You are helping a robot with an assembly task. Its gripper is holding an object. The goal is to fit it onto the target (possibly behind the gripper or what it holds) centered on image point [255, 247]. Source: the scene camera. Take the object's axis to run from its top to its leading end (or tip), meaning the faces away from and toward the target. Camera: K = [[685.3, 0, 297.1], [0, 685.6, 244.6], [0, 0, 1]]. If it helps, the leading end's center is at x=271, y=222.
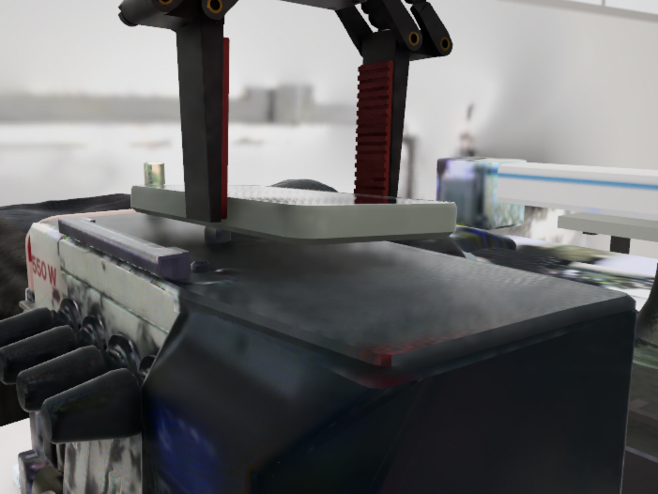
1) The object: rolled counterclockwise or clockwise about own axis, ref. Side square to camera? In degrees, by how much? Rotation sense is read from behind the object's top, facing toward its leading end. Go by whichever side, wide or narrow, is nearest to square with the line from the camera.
32 deg counterclockwise
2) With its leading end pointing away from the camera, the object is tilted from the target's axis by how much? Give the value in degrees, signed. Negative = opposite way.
-4
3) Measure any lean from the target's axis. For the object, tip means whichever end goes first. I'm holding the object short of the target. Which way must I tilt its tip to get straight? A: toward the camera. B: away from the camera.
B
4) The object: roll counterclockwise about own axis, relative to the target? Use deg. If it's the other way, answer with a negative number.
-1
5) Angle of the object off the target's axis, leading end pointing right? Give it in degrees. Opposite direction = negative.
-2
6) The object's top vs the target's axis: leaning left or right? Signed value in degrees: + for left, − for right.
-2
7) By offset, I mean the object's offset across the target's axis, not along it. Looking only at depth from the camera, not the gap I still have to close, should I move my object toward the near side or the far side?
Toward the near side.
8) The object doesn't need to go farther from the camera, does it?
No, it doesn't.
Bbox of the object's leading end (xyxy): [128, 208, 461, 246]
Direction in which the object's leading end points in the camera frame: [-0.03, 0.99, 0.12]
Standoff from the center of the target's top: 10 mm
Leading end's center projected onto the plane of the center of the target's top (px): x=272, y=243
